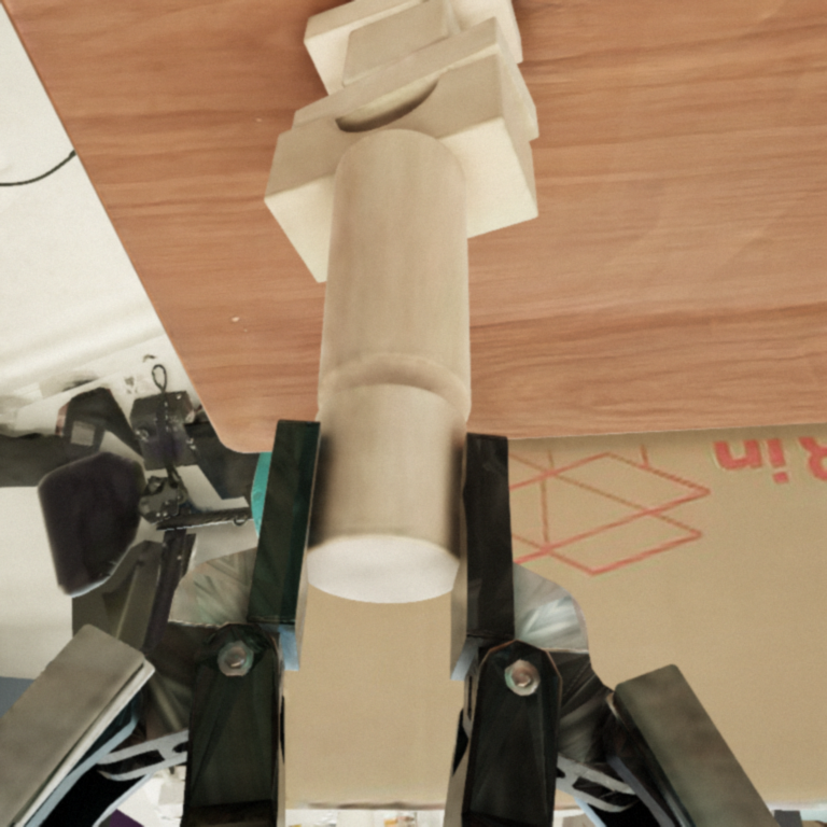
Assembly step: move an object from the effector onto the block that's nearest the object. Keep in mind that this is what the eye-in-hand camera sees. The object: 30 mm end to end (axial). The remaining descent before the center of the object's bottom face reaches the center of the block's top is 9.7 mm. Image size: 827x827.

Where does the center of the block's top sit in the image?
[394, 407]
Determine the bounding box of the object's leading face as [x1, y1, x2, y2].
[315, 381, 466, 464]
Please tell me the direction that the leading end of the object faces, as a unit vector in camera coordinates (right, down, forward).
[0.04, -0.83, 0.56]
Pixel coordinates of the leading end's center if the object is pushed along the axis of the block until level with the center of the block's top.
[393, 387]
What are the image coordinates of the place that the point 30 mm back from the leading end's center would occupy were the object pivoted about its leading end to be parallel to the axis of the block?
[382, 565]
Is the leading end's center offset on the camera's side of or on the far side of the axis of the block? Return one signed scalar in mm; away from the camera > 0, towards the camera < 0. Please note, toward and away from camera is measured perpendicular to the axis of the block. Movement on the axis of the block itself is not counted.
-6
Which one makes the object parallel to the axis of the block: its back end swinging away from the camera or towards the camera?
Towards
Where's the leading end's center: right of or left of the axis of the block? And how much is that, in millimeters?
0 mm
